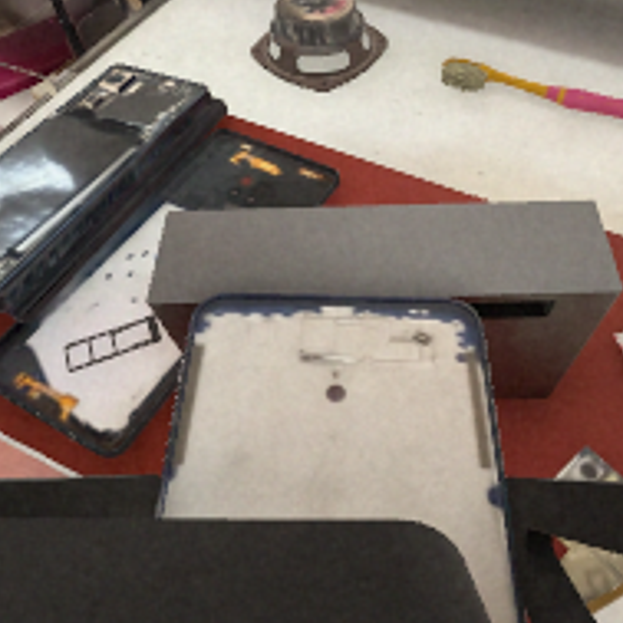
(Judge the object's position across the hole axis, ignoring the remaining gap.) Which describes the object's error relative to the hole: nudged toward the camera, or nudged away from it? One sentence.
It's nudged toward the camera.
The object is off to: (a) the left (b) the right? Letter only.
a
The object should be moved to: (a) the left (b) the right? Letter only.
b
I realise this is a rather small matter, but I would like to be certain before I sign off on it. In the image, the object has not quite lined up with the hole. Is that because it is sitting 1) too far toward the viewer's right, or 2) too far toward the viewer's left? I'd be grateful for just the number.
2
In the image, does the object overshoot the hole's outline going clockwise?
Yes.
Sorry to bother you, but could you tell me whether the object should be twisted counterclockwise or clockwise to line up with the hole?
Counterclockwise
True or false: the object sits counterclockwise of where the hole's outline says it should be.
False.
